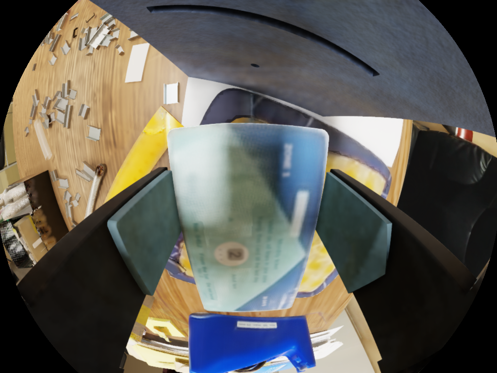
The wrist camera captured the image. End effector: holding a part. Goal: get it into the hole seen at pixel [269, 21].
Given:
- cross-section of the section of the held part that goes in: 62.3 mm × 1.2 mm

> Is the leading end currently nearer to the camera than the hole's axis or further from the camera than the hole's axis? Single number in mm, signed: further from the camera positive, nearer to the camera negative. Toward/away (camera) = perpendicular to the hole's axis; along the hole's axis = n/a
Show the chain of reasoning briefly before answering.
Leading end at (249, 122), hole at (269, 21)
Gap along the axis ≈ 26.0 mm
Pushed straight in, it lands at (269, 57)
Its miss has a component of 34.0 px further from the camera
Scale that way ≈ 1.44 px/mm
Offset = 34.0 / 1.44 = 23.6 mm
Final answer: +23.6

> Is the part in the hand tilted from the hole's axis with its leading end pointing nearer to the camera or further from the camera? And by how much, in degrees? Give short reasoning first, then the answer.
If it were straight, the part would be seen about 89° from end-on
It's seen about 91° from end-on
Its rear end leans 91 - 89 = 2° further from the camera, so its leading end points nearer to the camera
Final answer: 2° nearer

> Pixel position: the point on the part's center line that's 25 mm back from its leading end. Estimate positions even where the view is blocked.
(249, 188)

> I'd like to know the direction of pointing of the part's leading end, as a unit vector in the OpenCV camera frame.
[0.01, -0.93, -0.37]

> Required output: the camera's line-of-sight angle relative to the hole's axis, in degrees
55
